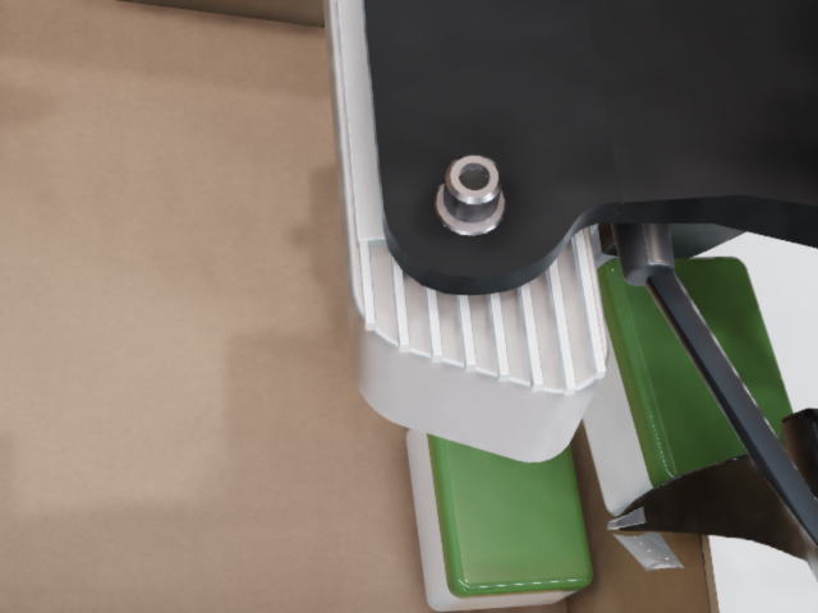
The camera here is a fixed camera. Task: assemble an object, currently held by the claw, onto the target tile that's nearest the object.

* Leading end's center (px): (644, 403)
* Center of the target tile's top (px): (513, 490)
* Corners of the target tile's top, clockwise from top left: (432, 397), (564, 396), (597, 584), (457, 592)
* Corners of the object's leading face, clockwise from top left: (547, 303), (680, 299), (742, 503), (604, 521)
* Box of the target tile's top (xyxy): [432, 396, 597, 592]
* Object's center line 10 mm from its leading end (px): (674, 385)
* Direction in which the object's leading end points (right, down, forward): [-0.40, 0.40, 0.83]
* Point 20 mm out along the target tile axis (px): (549, 462)
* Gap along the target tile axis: 0.045 m
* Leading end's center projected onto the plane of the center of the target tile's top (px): (553, 471)
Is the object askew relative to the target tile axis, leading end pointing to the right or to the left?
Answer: Left
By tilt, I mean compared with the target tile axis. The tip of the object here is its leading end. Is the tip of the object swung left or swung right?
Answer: It's swung left.
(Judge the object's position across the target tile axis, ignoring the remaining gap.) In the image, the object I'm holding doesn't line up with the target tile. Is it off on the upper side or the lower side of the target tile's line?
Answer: upper
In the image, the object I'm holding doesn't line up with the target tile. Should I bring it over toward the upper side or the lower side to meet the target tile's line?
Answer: lower
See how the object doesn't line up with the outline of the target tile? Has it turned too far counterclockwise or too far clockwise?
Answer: counterclockwise
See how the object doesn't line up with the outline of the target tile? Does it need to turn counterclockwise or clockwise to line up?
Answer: clockwise
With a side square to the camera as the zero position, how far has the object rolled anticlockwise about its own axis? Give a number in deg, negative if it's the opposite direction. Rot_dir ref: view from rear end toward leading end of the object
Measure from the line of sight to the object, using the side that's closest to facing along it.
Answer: -21.0
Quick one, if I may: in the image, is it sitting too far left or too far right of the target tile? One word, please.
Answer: right
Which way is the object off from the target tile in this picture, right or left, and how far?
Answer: Right, 10 mm
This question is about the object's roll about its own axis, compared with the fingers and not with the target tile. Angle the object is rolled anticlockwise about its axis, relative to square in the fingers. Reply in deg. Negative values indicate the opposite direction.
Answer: +6.8
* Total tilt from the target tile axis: 6.5°
